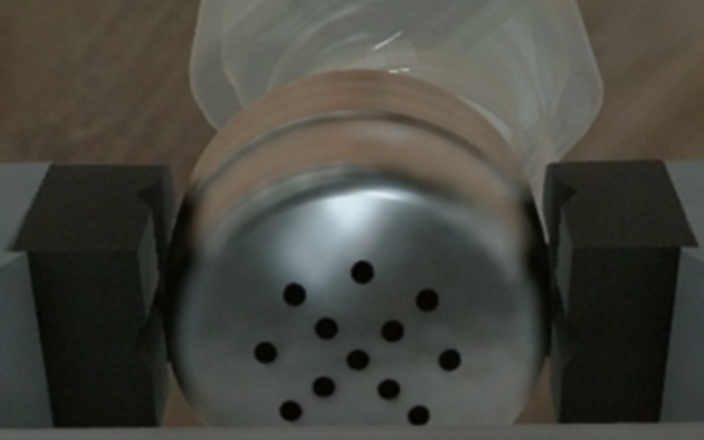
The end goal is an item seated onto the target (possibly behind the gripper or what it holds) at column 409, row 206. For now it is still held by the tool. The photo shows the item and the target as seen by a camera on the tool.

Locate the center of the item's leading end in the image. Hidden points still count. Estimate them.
(359, 242)
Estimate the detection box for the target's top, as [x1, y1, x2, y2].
[253, 63, 562, 334]
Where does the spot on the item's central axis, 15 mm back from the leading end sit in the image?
(358, 315)
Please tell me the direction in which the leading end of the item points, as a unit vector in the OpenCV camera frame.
[-0.03, -0.37, 0.93]
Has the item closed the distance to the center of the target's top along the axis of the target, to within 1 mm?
No
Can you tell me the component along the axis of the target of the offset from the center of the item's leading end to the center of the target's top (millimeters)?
8
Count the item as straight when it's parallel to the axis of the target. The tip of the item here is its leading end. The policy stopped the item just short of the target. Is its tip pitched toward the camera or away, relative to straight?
Its tip is pitched away from the camera.
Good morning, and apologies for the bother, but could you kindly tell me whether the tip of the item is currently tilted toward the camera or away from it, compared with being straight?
Away
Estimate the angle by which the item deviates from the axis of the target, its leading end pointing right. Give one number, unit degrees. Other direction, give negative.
0
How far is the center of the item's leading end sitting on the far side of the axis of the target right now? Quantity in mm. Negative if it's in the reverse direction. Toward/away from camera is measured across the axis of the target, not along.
-1
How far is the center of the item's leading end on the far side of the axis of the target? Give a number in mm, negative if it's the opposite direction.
-1
